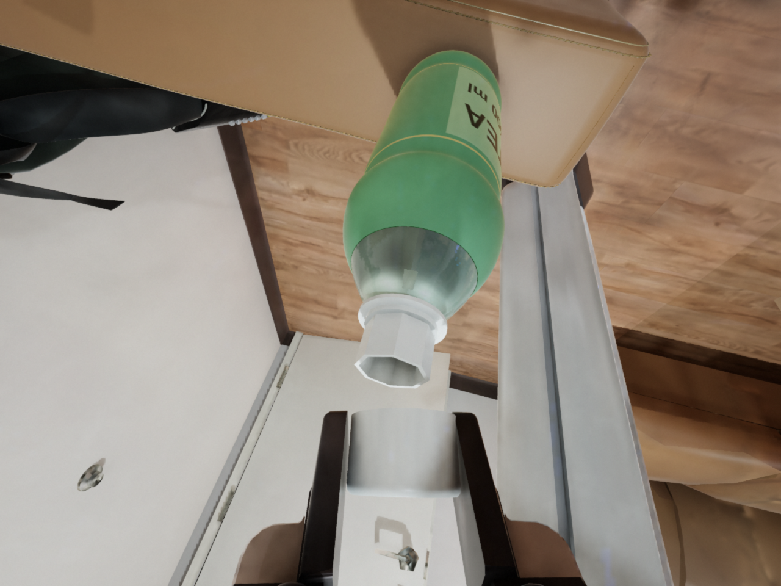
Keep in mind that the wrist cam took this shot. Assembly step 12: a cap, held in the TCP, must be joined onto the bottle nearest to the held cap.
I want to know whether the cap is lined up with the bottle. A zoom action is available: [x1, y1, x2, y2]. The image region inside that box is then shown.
[310, 310, 530, 530]
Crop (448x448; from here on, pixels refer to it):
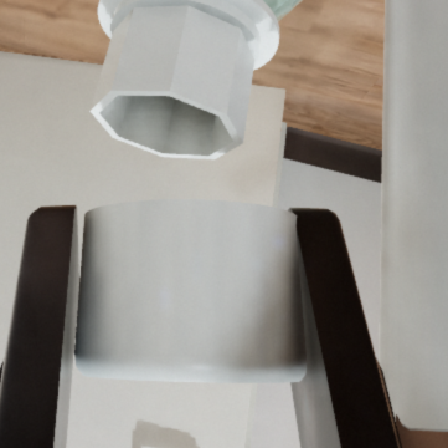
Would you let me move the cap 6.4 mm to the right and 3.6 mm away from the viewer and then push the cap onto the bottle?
Not yet. That move goes the wrong way. Tilt the cap's tail end 11 degrees to the left and 8 degrees toward the viewer, pivoting on its leading end. Shift the cap 6.4 mm to the left and 3.6 mm away from the viewer. Then slide it straight on.
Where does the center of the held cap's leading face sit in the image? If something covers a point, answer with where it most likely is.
(191, 219)
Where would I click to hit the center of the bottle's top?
(166, 127)
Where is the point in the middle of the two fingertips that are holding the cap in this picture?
(187, 250)
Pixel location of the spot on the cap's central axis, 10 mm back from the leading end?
(191, 298)
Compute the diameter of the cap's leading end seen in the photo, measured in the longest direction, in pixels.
214 px
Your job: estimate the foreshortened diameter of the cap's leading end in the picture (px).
36 px
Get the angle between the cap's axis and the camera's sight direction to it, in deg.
81 degrees
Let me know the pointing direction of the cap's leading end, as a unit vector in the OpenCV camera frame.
[0.02, -0.87, 0.49]
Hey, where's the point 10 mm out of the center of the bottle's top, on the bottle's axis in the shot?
(152, 189)
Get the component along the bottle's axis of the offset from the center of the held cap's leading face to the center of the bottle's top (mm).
14.2 mm
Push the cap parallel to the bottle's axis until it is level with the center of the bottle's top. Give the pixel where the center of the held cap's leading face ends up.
(208, 127)
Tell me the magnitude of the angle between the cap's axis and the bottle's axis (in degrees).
14 degrees
